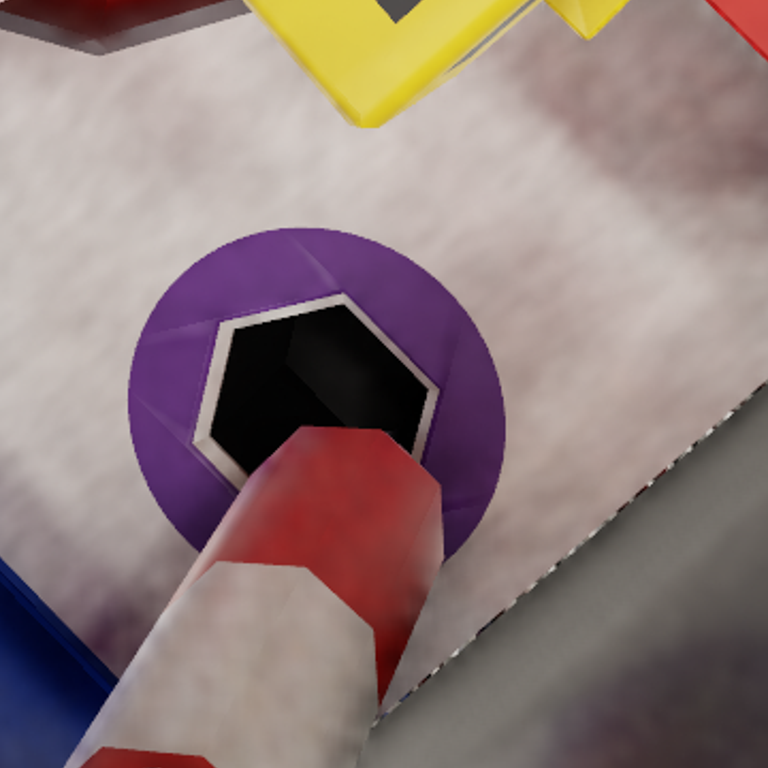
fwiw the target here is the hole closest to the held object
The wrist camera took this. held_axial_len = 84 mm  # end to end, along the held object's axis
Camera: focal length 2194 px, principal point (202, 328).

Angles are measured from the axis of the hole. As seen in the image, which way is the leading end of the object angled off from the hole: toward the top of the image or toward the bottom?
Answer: top

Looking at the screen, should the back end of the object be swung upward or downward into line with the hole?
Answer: upward

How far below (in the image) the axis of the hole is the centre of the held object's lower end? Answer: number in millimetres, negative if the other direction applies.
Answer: 3.4

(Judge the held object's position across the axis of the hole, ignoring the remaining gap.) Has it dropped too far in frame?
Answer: Yes

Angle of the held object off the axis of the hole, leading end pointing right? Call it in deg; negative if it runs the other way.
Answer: 0
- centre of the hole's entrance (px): (312, 419)
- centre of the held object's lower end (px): (372, 467)
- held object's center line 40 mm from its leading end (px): (237, 721)
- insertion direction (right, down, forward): [0.30, -0.24, 0.93]
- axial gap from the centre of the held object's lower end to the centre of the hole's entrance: 1.2 mm
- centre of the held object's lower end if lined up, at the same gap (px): (308, 423)
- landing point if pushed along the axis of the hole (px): (375, 463)
